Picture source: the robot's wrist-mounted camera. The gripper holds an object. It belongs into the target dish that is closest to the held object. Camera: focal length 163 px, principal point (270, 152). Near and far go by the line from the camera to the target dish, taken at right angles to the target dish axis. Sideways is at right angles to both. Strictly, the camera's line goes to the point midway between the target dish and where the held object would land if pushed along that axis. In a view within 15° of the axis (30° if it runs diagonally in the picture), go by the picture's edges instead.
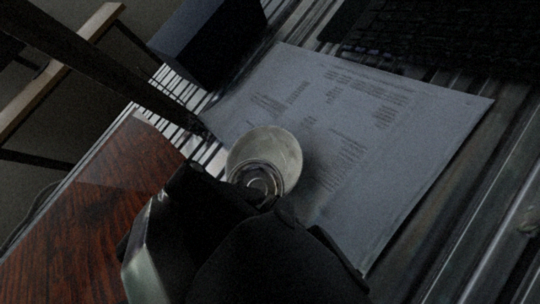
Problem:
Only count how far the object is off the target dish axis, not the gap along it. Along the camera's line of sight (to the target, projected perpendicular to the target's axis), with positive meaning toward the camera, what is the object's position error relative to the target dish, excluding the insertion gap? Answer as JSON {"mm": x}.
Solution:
{"mm": 17.7}

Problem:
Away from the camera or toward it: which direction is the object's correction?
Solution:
Away from the camera.

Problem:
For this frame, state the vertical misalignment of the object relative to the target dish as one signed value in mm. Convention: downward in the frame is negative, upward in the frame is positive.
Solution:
-29.3 mm

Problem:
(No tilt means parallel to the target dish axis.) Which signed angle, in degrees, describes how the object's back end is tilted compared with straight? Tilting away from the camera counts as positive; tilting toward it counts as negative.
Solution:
-6°

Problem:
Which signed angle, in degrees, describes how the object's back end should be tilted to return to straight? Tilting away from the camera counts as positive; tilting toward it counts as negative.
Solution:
+6°

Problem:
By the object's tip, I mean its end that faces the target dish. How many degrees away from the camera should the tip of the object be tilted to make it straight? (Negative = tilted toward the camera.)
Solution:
-6°
